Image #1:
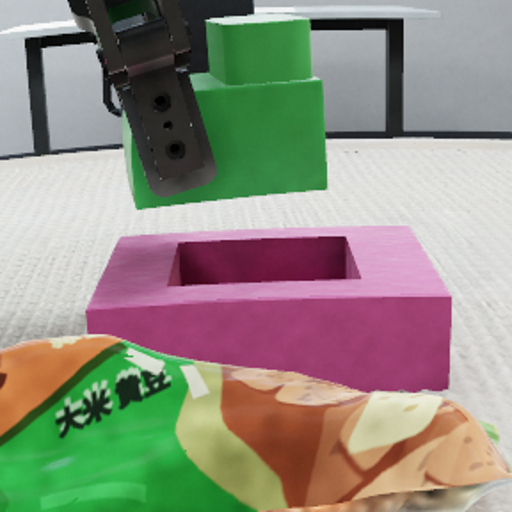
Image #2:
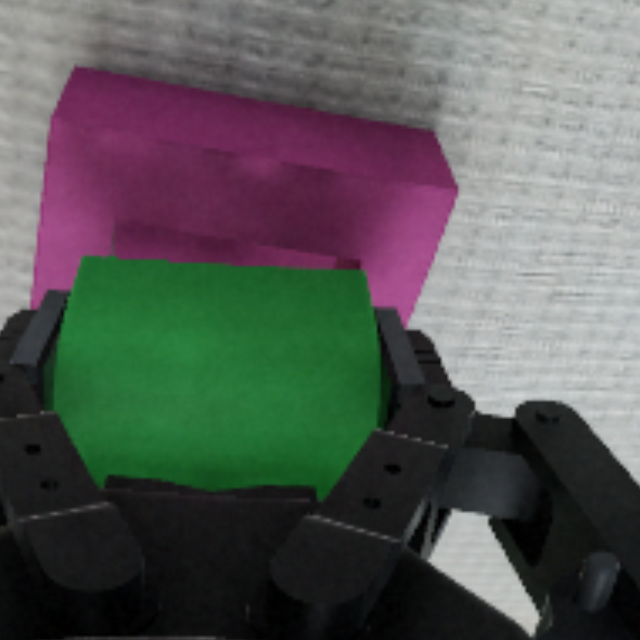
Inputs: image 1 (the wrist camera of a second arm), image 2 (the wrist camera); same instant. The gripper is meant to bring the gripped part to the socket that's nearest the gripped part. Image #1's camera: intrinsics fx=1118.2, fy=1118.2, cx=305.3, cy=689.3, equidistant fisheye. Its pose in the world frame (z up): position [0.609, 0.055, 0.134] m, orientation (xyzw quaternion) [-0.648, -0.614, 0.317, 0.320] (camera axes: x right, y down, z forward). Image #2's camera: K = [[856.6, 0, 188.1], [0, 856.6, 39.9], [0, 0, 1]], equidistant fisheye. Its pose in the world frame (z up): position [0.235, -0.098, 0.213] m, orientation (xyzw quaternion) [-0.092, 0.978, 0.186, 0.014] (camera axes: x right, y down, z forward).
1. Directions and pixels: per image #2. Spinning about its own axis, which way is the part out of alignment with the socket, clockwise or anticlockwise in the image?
It's out anticlockwise.
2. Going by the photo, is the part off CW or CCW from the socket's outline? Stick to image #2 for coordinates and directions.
It's off 8° CCW.
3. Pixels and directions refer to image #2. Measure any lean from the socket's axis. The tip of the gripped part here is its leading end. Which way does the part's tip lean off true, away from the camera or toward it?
Away
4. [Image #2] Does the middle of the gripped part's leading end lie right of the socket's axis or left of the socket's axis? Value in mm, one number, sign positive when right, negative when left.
0.7
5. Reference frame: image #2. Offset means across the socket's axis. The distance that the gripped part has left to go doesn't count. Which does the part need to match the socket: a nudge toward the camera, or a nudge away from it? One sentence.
It needs a nudge away from the camera.
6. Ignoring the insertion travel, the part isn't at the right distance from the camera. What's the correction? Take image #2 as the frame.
Move it farther from the camera.
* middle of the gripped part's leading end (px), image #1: [221, 182]
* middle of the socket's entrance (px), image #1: [263, 258]
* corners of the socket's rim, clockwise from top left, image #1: [177, 242], [346, 236], [361, 279], [166, 287]
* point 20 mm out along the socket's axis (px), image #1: [261, 205]
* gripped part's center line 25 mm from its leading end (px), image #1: [215, 113]
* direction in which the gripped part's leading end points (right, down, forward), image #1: [0.05, 0.80, 0.60]
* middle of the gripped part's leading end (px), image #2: [217, 371]
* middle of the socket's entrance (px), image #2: [216, 335]
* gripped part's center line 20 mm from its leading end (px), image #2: [213, 429]
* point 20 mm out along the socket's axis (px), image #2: [213, 385]
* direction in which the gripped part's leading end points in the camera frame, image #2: [0.06, -0.33, 0.94]
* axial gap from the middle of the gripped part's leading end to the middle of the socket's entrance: 29.3 mm
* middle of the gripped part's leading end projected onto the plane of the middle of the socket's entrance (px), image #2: [220, 296]
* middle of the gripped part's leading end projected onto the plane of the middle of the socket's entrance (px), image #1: [224, 261]
